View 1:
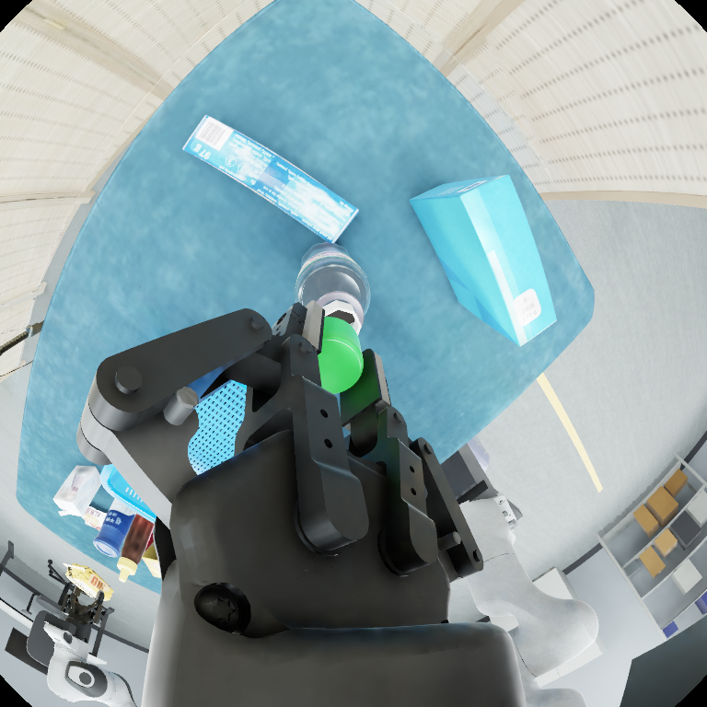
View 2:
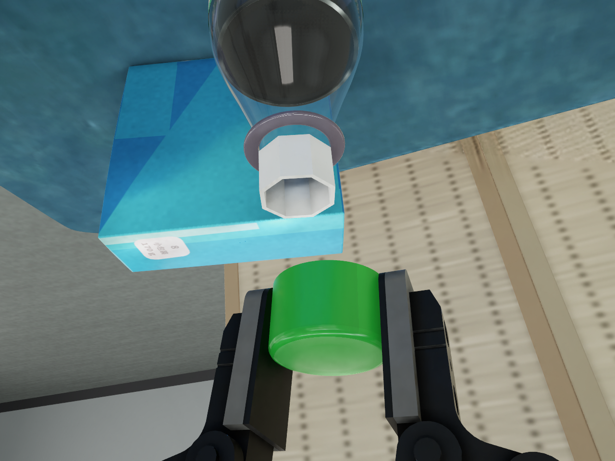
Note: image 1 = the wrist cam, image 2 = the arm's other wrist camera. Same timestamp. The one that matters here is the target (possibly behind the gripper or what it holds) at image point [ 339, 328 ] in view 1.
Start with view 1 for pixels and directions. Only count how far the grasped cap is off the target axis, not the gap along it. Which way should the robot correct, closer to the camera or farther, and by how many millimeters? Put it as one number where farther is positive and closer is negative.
+4.6 mm
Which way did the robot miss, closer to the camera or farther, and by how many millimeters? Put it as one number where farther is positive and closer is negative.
-4.6 mm
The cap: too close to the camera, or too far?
Too close
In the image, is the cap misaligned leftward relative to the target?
Yes
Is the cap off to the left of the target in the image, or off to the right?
It's off to the left.
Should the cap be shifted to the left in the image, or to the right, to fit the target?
It should be shifted to the right.
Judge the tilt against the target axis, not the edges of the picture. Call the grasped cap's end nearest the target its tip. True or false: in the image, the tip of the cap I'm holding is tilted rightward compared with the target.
True
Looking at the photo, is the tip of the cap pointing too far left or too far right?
It's pointing too far right.
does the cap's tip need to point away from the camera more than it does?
yes
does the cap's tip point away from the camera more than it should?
no
